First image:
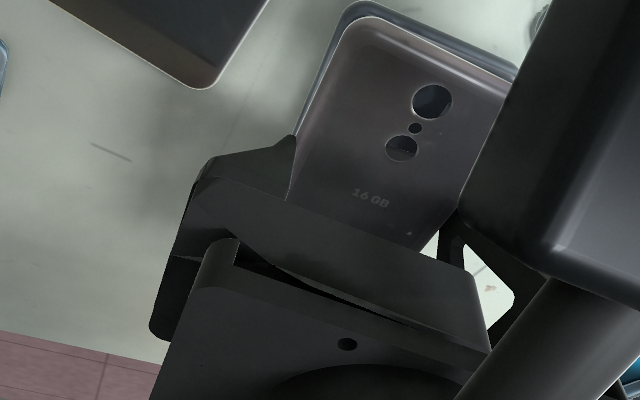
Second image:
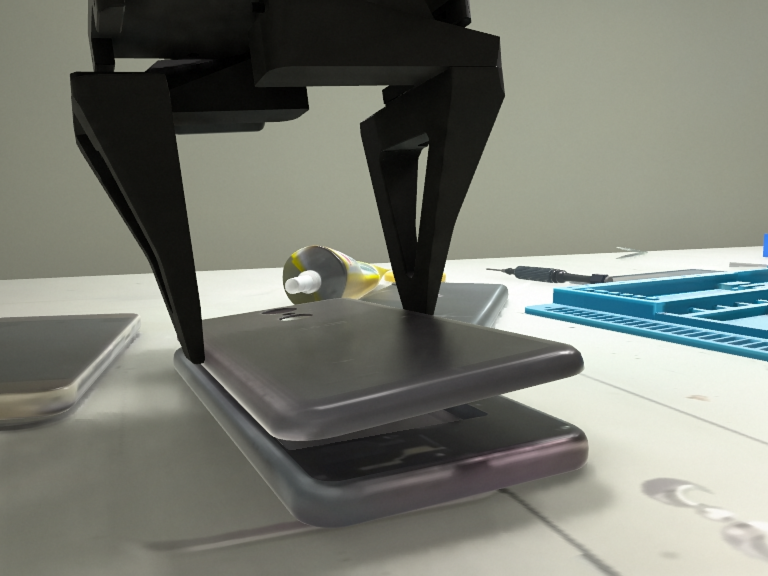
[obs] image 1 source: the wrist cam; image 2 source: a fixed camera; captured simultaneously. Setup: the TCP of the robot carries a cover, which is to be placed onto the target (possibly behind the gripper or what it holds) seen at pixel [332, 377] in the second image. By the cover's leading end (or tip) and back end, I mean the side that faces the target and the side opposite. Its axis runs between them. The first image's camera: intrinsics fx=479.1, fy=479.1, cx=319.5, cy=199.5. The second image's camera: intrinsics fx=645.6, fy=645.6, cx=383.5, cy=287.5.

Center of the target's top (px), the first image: [359, 188]
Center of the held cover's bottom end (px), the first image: [357, 204]
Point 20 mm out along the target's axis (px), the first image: [360, 222]
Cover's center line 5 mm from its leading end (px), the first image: [357, 212]
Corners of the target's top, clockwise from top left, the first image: [350, 3], [535, 77], [363, 296], [239, 264]
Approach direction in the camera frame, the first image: [0.04, -0.69, 0.72]
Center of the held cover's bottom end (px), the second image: [331, 348]
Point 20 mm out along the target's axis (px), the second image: [331, 311]
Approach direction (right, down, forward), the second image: [0.01, 0.99, 0.12]
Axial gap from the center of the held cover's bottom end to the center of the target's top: 9.2 mm
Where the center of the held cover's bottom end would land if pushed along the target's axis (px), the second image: [332, 378]
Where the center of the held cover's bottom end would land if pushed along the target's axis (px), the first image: [357, 189]
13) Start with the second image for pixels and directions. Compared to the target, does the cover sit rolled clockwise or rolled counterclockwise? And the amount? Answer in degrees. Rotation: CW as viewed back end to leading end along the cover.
2° clockwise
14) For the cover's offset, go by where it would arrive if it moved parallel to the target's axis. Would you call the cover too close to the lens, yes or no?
Yes
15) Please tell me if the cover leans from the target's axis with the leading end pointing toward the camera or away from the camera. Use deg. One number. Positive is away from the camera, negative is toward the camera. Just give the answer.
0
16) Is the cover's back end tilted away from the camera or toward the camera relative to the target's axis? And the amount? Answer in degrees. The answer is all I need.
0°
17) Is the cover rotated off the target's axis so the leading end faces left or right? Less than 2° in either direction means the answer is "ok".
Right
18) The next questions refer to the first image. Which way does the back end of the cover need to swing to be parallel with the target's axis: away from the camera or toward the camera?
Away
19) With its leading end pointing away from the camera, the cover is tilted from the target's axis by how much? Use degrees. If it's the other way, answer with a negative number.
4
